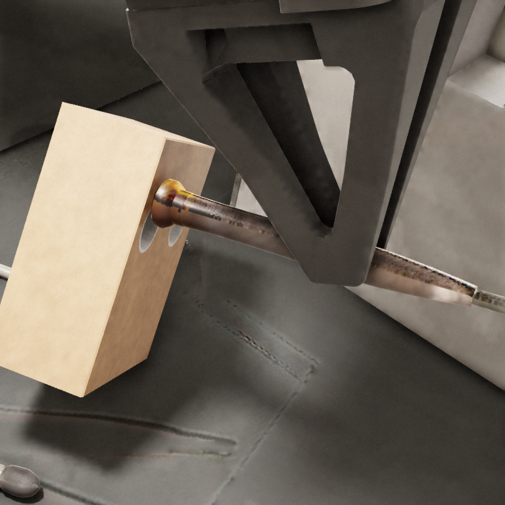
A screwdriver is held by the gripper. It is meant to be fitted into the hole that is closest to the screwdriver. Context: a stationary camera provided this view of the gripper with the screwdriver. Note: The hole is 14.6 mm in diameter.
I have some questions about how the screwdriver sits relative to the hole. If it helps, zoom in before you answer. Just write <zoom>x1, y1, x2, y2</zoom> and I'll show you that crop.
<zoom>60, 50, 320, 310</zoom>
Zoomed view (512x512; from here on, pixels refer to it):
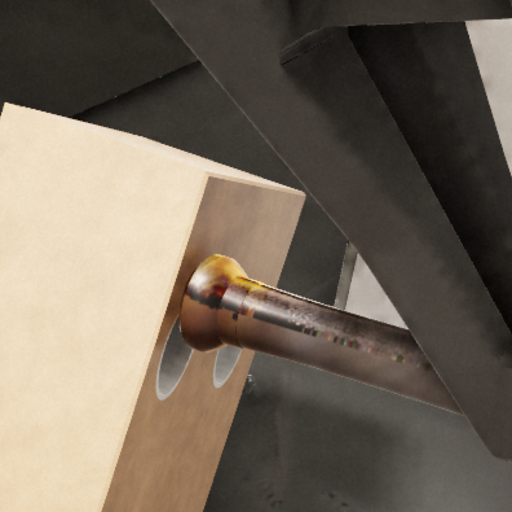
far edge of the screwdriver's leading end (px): (219,307)
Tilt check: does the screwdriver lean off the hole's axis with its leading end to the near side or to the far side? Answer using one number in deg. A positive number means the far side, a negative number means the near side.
13
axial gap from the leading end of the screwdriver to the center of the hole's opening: 1.5 mm
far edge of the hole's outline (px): (192,349)
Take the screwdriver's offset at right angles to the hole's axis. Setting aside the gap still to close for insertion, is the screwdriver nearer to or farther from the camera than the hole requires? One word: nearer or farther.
nearer
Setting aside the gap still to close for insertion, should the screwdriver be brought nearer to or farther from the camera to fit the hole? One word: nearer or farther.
farther
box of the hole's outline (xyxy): [158, 297, 200, 394]
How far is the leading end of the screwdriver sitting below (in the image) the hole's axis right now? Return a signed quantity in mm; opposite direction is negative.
-7.1
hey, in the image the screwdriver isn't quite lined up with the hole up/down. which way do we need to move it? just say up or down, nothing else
down
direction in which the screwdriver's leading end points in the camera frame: [-0.89, -0.28, 0.36]
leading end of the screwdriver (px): (198,299)
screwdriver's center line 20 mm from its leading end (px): (324,337)
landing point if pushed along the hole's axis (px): (188,295)
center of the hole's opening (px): (179,346)
